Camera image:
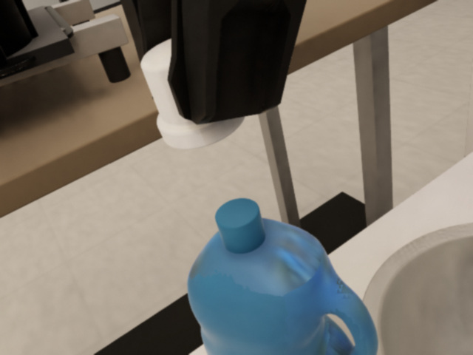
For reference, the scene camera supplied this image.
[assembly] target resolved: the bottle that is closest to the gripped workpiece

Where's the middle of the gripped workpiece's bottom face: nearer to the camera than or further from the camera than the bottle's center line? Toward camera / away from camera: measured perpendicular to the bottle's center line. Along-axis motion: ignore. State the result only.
nearer

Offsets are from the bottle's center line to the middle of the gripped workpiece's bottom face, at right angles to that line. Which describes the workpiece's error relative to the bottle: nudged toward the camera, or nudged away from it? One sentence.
It's nudged toward the camera.

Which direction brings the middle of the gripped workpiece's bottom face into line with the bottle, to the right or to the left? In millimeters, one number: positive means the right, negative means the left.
1.7

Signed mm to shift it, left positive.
-1.7 mm

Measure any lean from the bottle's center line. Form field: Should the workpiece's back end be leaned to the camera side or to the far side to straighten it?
The back end should be leaned 3° to the far side.

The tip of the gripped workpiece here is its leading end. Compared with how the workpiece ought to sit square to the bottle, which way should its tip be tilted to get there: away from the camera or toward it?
Toward it

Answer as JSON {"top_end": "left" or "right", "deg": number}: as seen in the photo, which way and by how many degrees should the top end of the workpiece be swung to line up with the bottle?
{"top_end": "right", "deg": 4}

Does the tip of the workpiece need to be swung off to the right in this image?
No.

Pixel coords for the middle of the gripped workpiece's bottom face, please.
x=204, y=123

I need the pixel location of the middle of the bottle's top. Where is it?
x=236, y=211

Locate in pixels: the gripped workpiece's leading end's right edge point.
x=245, y=108

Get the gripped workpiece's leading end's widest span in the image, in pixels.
87 px

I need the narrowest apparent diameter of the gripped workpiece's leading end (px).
43 px

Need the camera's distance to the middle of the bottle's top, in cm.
14.7 cm

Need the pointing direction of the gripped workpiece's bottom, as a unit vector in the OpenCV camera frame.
[0.28, 0.75, 0.60]

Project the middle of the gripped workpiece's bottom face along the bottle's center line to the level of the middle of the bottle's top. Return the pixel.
x=232, y=214
